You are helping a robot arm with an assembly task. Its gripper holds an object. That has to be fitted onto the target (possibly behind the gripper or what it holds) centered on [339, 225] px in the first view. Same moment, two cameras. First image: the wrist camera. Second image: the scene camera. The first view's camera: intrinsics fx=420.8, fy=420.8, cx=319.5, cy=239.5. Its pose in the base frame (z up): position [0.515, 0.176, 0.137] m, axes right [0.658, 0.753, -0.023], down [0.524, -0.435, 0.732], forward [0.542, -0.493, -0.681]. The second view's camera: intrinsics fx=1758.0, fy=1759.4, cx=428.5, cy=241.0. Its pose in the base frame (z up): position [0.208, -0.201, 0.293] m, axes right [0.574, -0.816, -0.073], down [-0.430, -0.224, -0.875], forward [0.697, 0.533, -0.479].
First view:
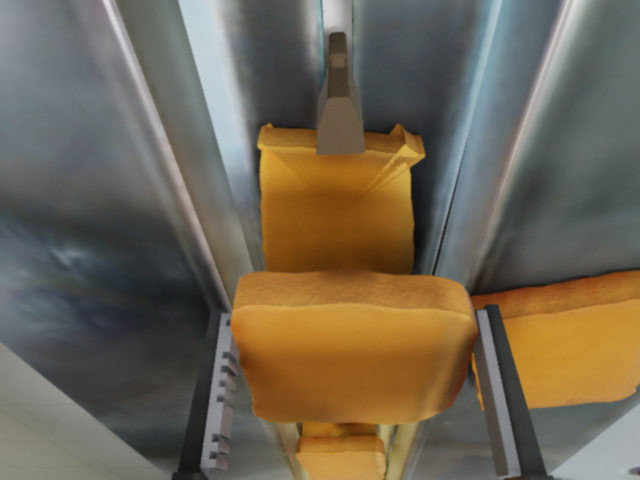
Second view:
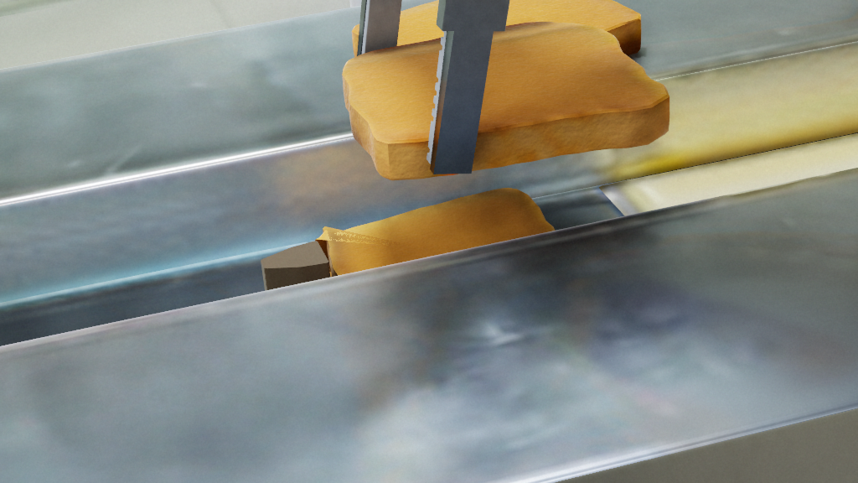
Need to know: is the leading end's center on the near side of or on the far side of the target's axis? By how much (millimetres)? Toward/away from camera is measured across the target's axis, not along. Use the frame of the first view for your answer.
22.0 mm to the far side

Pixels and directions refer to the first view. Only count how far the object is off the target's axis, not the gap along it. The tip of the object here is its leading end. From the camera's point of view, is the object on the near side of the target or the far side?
The far side.

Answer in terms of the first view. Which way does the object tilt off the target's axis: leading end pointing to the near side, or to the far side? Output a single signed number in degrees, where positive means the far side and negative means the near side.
-1

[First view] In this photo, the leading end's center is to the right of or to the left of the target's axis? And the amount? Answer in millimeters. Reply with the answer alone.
4.0 mm right

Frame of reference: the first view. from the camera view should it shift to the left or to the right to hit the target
to the left

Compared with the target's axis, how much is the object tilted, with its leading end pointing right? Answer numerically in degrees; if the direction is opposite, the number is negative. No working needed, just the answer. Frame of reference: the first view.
0
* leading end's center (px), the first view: x=352, y=344
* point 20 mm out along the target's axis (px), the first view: x=339, y=263
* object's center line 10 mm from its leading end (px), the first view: x=352, y=370
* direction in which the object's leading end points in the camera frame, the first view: [0.02, -0.74, 0.67]
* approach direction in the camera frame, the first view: [0.02, -0.73, 0.68]
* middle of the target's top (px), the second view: x=442, y=246
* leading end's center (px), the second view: x=495, y=114
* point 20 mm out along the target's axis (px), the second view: x=438, y=192
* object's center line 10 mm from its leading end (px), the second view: x=494, y=85
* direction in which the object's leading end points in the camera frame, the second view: [0.06, 0.88, 0.47]
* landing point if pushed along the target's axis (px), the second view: x=502, y=228
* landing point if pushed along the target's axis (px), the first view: x=349, y=260
